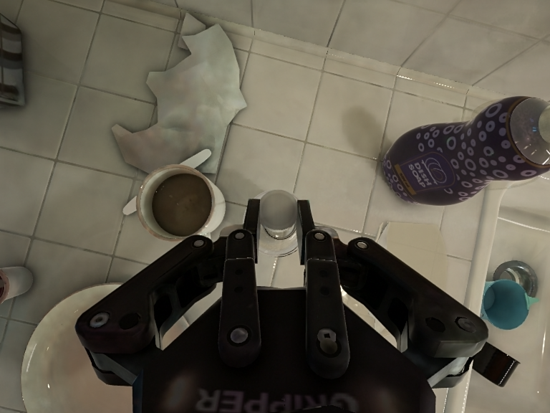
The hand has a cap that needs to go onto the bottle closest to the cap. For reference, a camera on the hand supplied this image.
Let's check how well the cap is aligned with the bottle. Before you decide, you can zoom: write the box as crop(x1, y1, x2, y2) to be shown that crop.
crop(210, 160, 310, 260)
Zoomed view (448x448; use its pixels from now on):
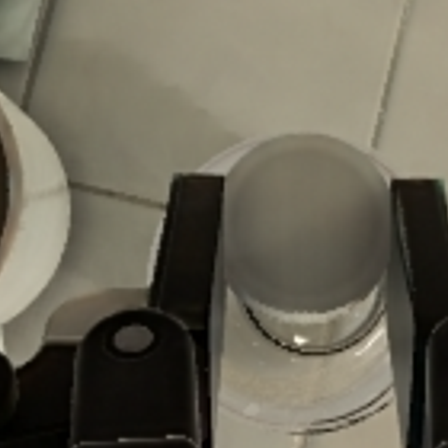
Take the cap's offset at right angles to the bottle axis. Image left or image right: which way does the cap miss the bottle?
Image left
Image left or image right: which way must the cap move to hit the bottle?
Image right
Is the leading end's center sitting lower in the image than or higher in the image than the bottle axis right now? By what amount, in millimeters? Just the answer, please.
higher, 6.3 mm
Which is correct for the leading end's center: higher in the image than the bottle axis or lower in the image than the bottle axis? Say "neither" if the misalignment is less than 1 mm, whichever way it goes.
higher
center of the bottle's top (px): [316, 279]
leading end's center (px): [302, 235]
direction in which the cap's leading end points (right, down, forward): [-0.03, 0.17, 0.99]
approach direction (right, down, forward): [-0.05, 0.06, 1.00]
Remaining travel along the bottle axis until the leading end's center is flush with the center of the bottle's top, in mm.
Can't tell exactly from nearly end-on: probably 14 to 36 mm. A side view would settle it.
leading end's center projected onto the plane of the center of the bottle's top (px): [292, 241]
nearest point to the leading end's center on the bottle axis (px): [329, 278]
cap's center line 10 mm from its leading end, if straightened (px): [306, 232]
